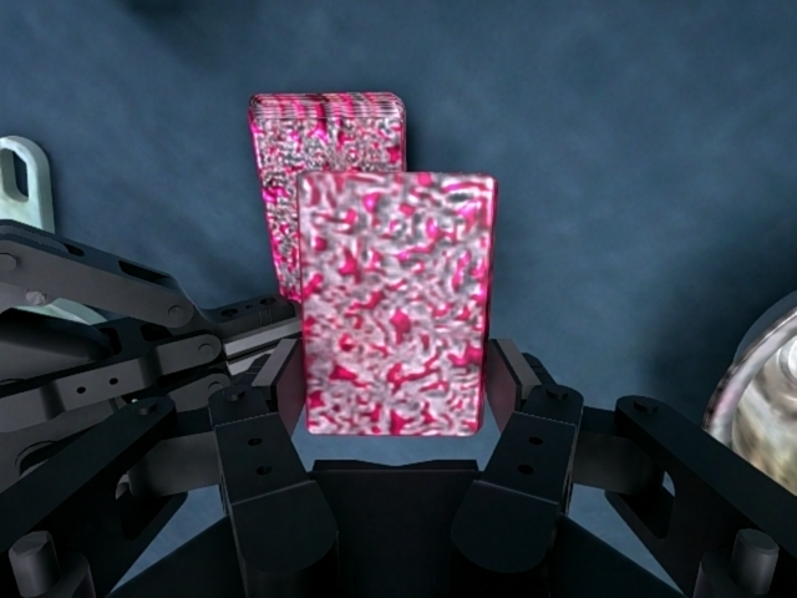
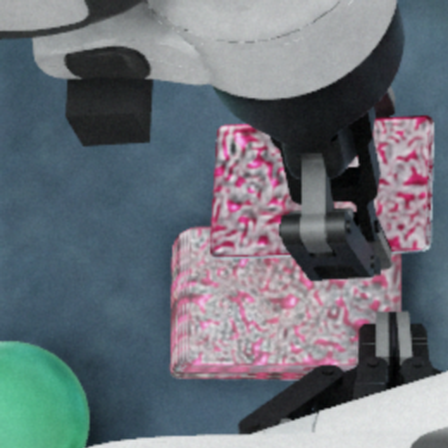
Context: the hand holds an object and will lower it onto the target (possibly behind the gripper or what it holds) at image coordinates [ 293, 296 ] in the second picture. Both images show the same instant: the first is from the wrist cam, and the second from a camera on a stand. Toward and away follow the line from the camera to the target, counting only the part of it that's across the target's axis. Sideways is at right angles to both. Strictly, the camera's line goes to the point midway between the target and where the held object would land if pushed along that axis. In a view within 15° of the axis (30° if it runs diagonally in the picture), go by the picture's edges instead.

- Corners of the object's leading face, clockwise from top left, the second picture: (221, 126), (434, 115), (431, 250), (215, 260)
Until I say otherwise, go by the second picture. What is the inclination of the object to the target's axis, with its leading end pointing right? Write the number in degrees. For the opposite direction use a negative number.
12.1
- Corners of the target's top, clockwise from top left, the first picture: (247, 112), (403, 110), (408, 324), (282, 317)
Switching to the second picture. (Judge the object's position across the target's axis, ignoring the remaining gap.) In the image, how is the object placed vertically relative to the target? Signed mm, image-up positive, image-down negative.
+33.7 mm
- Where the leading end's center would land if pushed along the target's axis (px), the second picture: (323, 218)
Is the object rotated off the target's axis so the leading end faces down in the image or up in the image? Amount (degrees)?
Down, 8.7°
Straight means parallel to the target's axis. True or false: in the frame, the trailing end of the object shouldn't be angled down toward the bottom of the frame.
False
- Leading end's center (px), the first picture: (399, 313)
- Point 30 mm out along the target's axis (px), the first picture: (312, 256)
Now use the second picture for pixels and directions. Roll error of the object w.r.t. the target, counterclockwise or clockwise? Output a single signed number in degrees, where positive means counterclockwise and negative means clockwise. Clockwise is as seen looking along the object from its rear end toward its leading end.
-1.1
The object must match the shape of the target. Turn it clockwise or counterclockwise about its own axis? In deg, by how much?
Counterclockwise, 1.1°
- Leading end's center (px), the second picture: (325, 187)
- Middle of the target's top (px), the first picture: (334, 228)
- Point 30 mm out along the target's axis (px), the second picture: (294, 278)
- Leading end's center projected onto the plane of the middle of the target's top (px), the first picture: (415, 258)
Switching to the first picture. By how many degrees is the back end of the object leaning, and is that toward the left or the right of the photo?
2.0°, toward the right.
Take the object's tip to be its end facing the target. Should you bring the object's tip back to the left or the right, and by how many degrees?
The right, 2.0°
